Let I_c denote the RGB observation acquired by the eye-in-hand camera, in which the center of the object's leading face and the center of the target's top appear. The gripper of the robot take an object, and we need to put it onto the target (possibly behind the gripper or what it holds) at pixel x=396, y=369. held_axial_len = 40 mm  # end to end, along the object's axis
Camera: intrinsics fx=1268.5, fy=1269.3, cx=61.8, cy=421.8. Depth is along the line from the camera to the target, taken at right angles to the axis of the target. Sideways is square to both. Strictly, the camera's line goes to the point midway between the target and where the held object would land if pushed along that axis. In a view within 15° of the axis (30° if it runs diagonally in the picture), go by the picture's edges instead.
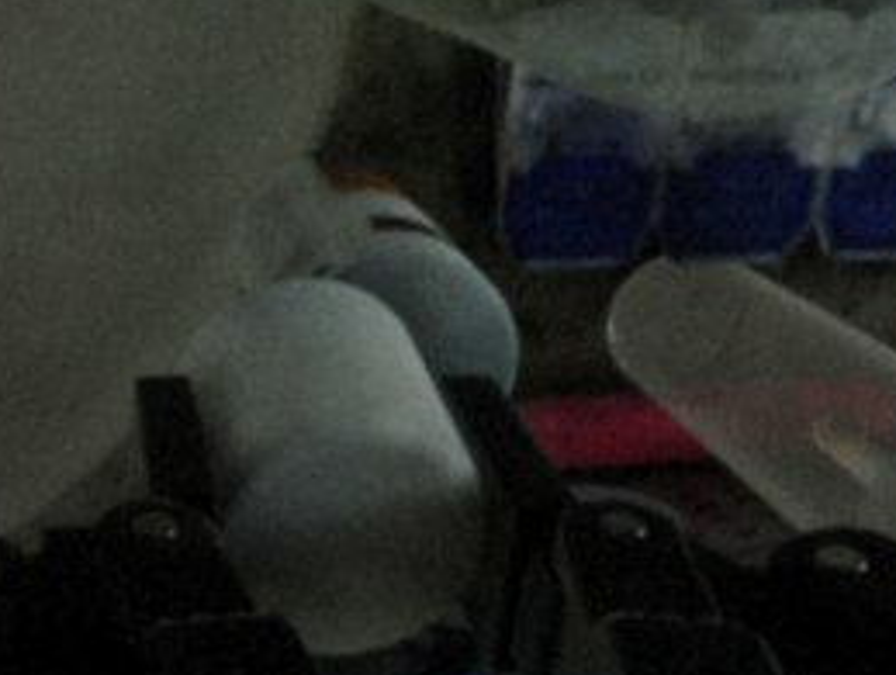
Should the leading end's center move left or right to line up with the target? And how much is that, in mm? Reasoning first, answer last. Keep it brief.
Leading end at (294, 389), target at (396, 369)
Gap along the axis ≈ 4.2 mm
Pushed straight on, it lands at (291, 379)
Its miss has a component of 99.9 px left
Scale that way ≈ 7.06 px/mm
Offset = 99.9 / 7.06 = 14.2 mm
=> 14.2 mm right
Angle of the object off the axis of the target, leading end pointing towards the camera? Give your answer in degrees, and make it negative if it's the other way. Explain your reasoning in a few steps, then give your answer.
Leading end at (294, 389)
30 mm back along its center line: (329, 501)
If it were straight, that would be at (325, 478)
The difference has a component of 24.1 px away from the camera
At about 7.45 px/mm, that's 24.1 / 7.45 = 3.2 mm
Its back end leans asin(3.2 / 30) = 6° that way, so its leading end points towards the camera
=> 6
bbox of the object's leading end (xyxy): [173, 277, 417, 492]
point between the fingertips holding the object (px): (303, 439)
